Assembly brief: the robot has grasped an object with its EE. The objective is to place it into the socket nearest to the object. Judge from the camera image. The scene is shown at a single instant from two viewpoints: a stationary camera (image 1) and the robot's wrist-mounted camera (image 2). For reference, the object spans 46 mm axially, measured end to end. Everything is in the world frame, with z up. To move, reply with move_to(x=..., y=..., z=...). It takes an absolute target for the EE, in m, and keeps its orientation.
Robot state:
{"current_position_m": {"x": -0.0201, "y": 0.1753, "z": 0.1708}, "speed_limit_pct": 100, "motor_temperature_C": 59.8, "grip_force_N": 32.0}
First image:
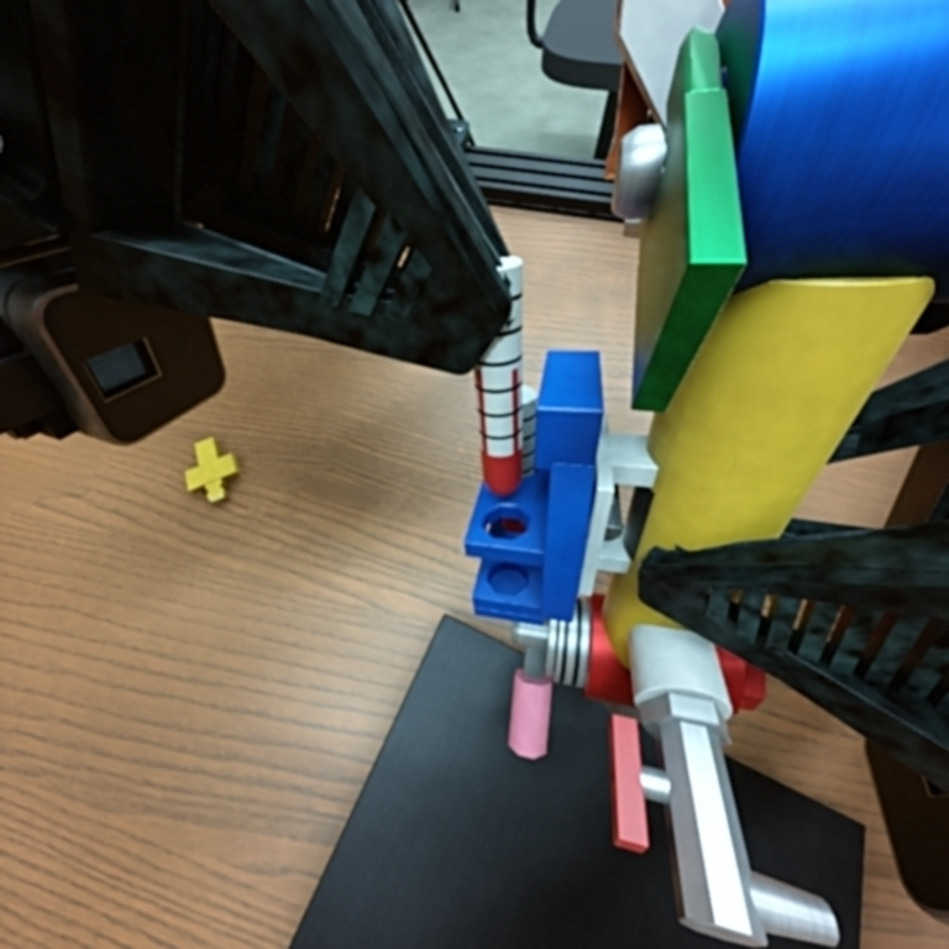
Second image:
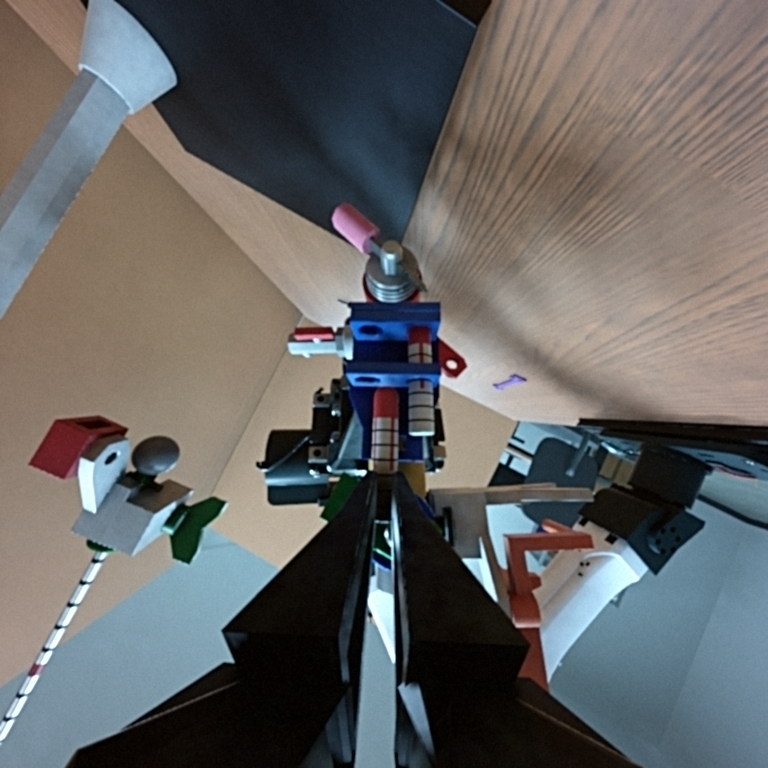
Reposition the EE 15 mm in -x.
move_to(x=-0.0351, y=0.1753, z=0.1708)
